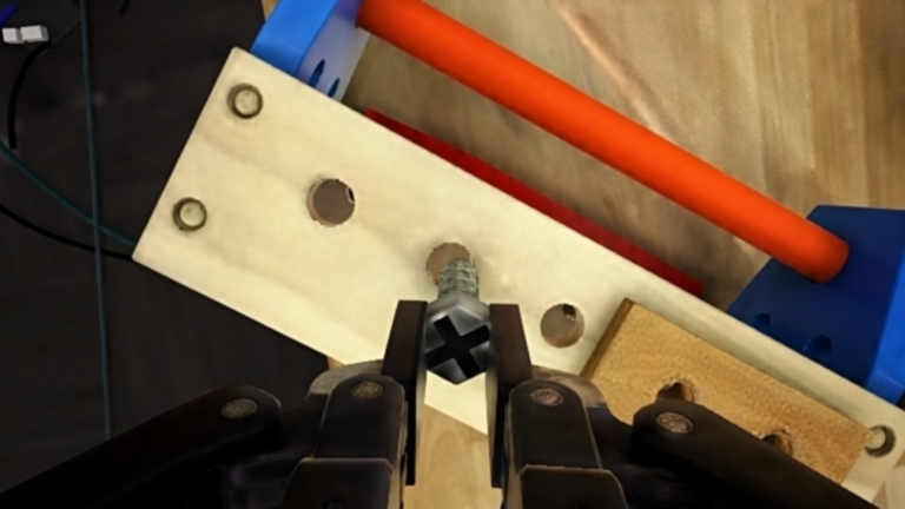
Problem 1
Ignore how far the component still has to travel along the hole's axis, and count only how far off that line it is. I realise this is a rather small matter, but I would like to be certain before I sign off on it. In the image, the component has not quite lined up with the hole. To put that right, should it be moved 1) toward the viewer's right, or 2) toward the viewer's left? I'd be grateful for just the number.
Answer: 2
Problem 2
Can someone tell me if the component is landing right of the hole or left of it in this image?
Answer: It's landing right of it.
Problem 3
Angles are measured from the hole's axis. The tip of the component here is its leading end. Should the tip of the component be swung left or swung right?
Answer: It should be swung left.
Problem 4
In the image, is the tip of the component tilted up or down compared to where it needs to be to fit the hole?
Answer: up
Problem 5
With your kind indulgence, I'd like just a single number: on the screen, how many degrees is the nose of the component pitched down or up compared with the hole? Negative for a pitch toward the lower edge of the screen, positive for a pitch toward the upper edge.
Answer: +11.2°
